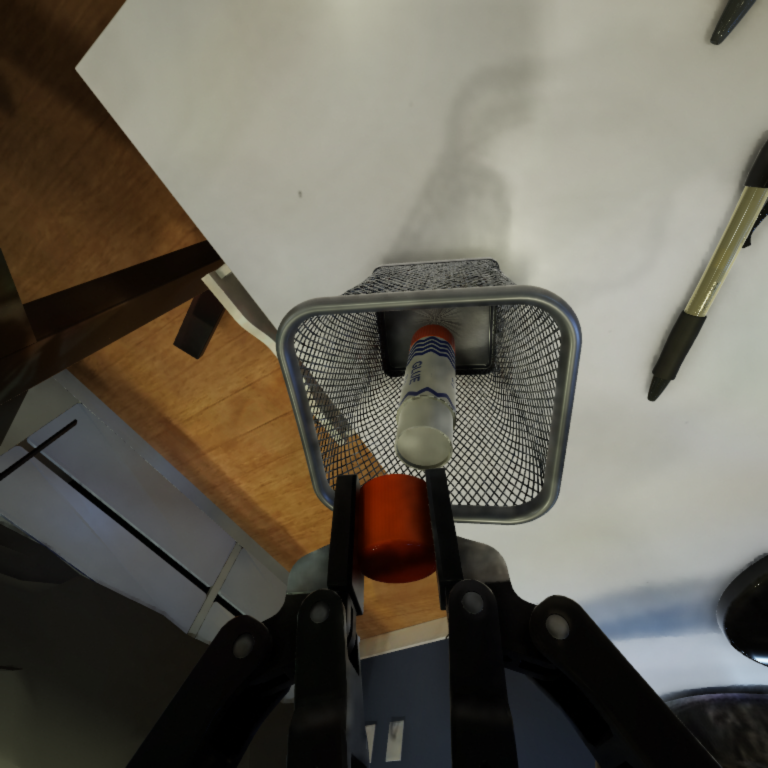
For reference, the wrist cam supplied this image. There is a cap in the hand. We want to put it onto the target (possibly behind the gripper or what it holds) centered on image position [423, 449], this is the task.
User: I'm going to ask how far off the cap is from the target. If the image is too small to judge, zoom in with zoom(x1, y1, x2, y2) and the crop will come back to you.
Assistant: zoom(280, 380, 490, 590)
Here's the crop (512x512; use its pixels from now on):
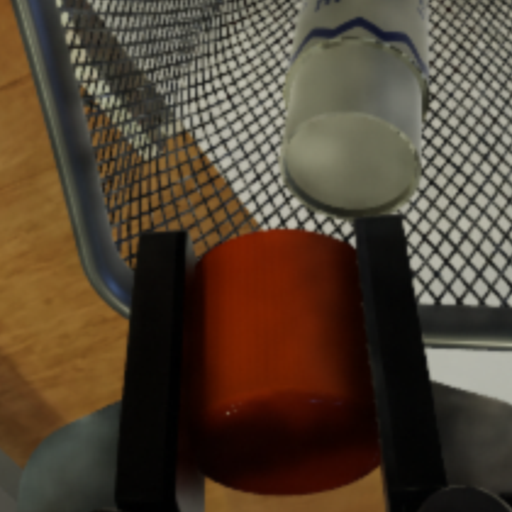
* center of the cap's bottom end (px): [281, 285]
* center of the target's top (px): [349, 168]
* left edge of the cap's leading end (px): [188, 284]
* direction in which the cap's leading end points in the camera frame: [-0.02, -0.64, 0.77]
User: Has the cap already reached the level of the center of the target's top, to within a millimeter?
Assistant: no
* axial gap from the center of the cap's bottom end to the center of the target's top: 0.0245 m
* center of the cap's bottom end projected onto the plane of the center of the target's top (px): [299, 174]
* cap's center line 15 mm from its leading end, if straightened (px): [267, 371]
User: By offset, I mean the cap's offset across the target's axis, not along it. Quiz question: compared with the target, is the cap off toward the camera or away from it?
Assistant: Away from it
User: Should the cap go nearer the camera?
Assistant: Yes
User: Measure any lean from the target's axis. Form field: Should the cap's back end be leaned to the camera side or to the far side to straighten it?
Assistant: The back end should be leaned 8° to the camera side.
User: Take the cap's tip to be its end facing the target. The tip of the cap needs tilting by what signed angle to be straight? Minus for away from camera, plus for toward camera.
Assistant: -8°
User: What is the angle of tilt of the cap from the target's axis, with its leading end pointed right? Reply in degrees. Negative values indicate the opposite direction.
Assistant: -10
